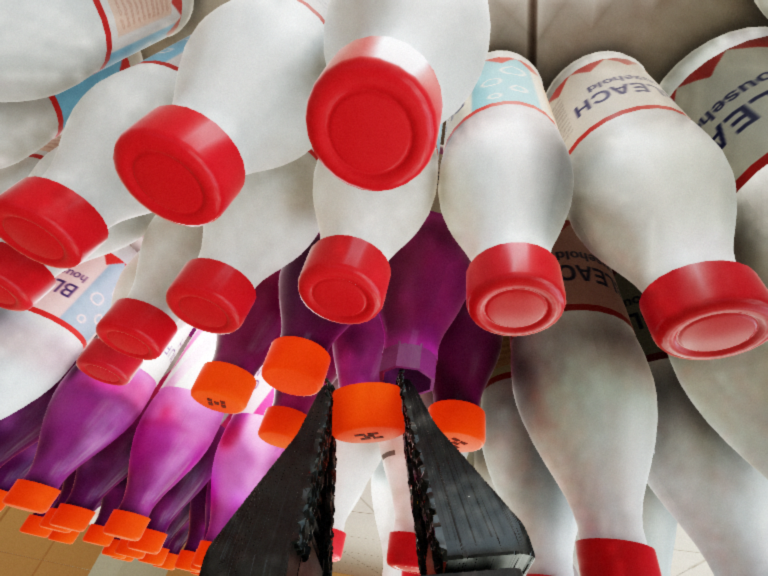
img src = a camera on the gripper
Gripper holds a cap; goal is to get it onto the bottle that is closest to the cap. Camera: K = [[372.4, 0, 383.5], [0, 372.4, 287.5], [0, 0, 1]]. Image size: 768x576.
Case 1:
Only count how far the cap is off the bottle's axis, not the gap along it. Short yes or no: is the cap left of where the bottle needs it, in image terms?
Yes
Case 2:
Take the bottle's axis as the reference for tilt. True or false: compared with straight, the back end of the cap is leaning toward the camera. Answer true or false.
false
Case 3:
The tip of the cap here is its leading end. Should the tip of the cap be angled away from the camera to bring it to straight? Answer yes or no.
yes
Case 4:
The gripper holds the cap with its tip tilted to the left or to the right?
The tip is tilted to the left.
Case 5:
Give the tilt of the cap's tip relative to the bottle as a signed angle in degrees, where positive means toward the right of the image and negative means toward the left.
-14°
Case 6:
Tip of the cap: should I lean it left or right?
Right.
